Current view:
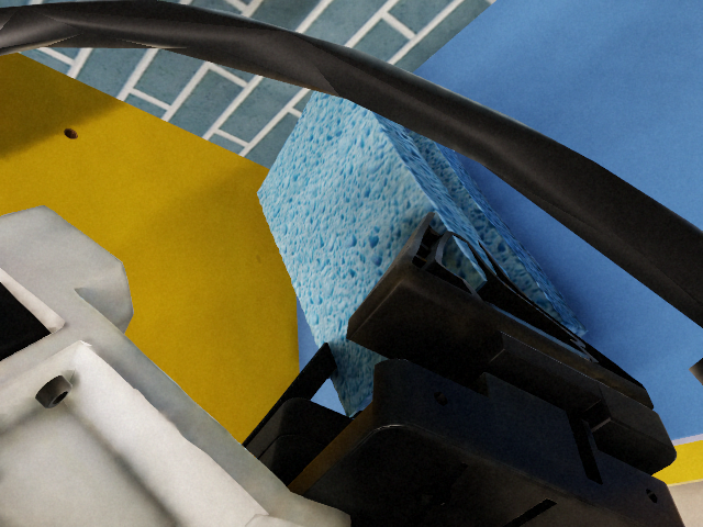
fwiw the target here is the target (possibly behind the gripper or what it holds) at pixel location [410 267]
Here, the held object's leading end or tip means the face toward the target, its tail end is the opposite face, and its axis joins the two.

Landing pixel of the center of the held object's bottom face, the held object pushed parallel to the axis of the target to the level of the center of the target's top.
(407, 247)
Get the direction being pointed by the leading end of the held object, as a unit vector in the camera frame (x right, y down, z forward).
[0.78, 0.09, 0.62]
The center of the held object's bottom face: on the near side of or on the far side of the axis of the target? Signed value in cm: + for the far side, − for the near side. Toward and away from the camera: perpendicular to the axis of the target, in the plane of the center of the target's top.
0.63
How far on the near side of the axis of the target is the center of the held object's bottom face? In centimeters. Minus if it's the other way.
-0.63
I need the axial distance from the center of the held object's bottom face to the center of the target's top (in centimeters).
2.28
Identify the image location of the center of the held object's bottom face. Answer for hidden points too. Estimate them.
(368, 230)
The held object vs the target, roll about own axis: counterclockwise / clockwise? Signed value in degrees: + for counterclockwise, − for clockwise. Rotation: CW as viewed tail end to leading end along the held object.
-2
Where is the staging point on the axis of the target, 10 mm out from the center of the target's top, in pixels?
(393, 260)
